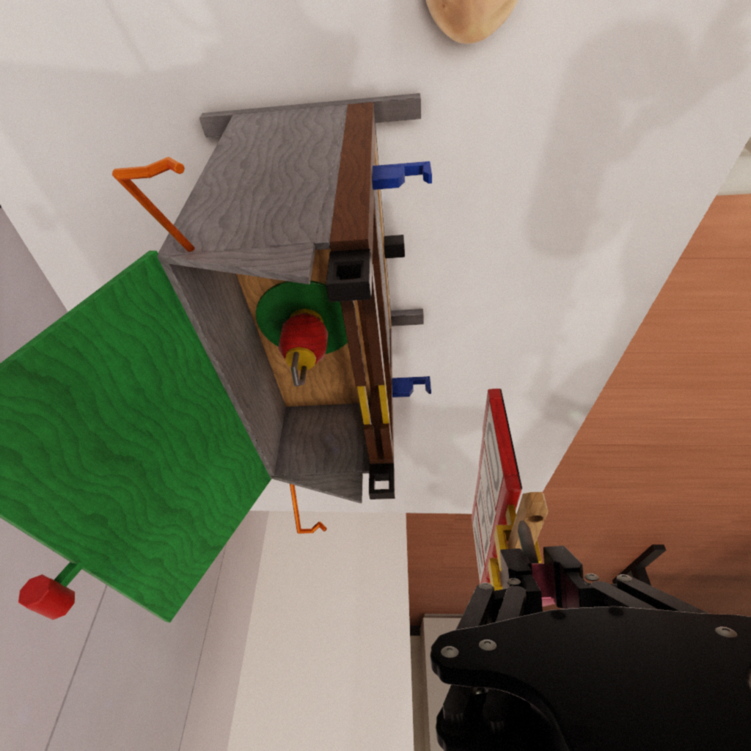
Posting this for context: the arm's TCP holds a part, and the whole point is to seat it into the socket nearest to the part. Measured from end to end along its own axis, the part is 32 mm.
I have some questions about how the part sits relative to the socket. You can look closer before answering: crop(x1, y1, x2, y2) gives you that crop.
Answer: crop(470, 490, 580, 600)
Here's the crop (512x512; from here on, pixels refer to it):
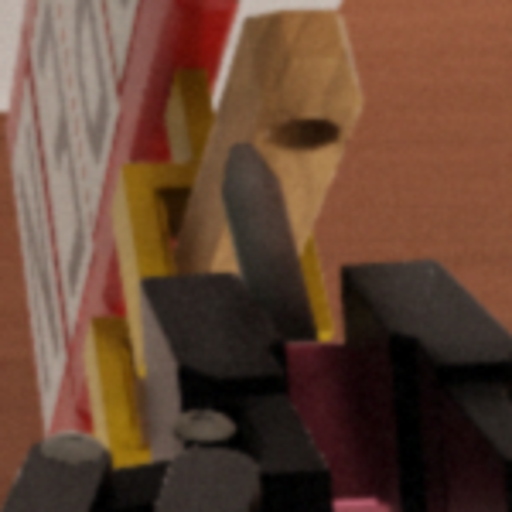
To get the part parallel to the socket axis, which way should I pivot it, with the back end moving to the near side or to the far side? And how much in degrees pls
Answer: near side, 4 deg
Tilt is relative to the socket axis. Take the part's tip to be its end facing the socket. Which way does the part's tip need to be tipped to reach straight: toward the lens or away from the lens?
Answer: Away from the lens, by 4°.
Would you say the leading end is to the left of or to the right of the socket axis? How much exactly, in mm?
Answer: left, 5.6 mm
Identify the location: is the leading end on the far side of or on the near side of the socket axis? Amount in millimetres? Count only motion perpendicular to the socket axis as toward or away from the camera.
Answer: near side, 4.6 mm
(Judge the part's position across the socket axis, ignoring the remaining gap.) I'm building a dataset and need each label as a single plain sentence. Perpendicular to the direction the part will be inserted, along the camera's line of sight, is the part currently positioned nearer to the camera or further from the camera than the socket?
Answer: It is positioned nearer to the camera.
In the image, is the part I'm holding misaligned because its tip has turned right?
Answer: No
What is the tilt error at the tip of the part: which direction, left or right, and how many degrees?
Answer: Left, 2°
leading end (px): [240, 145]
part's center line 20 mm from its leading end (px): [294, 374]
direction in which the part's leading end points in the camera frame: [-0.04, -0.78, 0.62]
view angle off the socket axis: 67 deg
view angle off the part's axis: 70 deg
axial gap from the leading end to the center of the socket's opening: 2.3 mm
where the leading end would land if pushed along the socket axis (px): [235, 121]
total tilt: 4 deg
